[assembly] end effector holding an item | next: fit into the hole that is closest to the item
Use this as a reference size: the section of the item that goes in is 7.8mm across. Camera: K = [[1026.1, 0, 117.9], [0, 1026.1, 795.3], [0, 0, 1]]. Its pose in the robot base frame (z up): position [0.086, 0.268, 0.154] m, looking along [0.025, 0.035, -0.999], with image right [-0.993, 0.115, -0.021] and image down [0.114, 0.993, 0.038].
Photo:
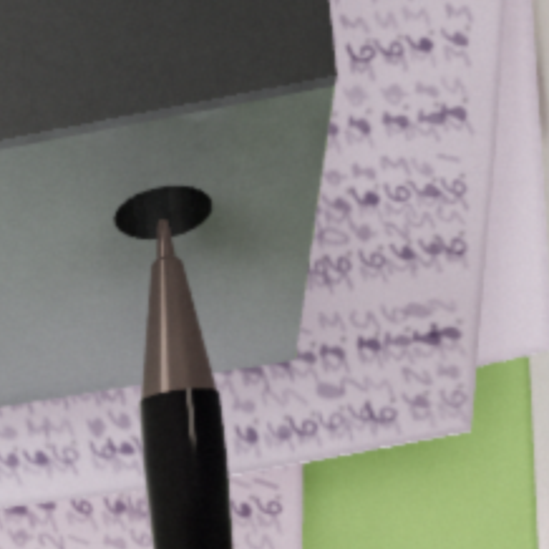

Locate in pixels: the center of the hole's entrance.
(163, 213)
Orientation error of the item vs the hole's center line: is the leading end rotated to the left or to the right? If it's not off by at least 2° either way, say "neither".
neither
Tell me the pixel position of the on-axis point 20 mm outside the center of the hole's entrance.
(186, 424)
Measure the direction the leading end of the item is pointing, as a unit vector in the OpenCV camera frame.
[-0.11, -0.98, -0.17]
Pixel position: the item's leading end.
(162, 218)
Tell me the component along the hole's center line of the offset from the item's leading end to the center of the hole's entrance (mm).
2
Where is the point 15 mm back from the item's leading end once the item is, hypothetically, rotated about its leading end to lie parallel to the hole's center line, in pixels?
(180, 380)
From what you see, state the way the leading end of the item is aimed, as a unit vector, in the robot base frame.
[-0.01, -0.99, 0.14]
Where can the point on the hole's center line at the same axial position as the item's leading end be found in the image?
(165, 230)
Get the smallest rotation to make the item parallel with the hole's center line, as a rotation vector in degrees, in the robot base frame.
[8, 0, 0]
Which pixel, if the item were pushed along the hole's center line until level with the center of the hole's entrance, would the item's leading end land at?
(160, 201)
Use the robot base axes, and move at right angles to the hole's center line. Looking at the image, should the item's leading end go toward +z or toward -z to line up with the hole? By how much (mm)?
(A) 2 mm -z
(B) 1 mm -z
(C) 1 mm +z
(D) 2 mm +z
A
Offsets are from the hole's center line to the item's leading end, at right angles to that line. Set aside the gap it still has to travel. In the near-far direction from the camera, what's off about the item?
It's too near the camera.
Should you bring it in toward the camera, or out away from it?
Out away from it
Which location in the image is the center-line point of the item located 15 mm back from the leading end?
(178, 387)
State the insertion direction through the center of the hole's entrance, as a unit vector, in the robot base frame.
[0.00, -1.00, 0.00]
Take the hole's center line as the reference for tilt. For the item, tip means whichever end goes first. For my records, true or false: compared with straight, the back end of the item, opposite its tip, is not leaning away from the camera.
False
